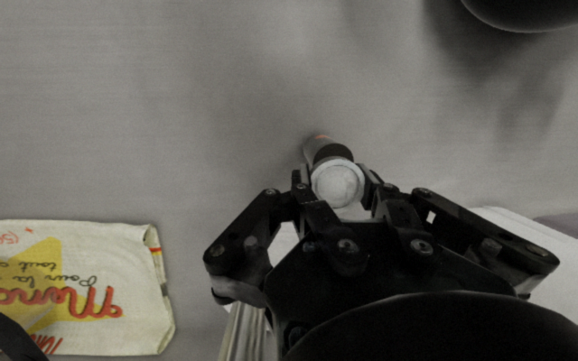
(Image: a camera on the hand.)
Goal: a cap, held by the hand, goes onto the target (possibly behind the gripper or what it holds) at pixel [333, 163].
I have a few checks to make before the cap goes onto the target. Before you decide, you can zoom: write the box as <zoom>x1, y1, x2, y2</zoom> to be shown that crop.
<zoom>270, 120, 370, 220</zoom>
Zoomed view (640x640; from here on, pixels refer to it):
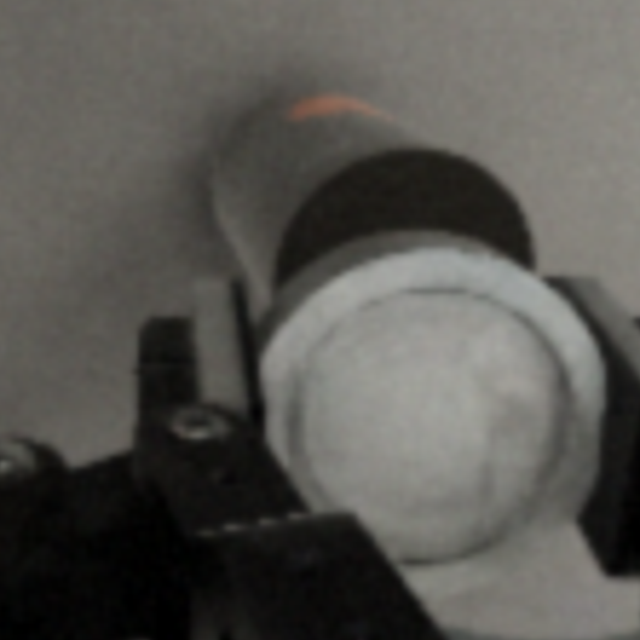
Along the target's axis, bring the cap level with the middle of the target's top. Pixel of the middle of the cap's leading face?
(332, 300)
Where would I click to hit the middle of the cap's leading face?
(404, 398)
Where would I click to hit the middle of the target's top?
(404, 280)
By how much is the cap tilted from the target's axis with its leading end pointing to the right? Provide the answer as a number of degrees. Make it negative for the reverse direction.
3
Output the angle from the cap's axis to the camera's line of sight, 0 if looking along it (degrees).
20°
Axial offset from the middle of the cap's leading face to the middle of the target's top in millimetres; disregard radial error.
Hard to tell from this far: about 34 to 55 mm. A closer look would help.
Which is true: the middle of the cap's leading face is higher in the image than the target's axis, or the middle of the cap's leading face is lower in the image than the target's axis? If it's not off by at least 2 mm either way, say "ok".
Lower
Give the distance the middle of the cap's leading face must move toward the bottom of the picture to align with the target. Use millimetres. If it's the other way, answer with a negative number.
-3
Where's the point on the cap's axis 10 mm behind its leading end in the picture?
(421, 423)
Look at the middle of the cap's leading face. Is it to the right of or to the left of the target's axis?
Left
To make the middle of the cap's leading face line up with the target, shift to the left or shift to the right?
Right
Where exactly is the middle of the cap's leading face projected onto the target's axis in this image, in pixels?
(496, 372)
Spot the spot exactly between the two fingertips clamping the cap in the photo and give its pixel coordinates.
(379, 340)
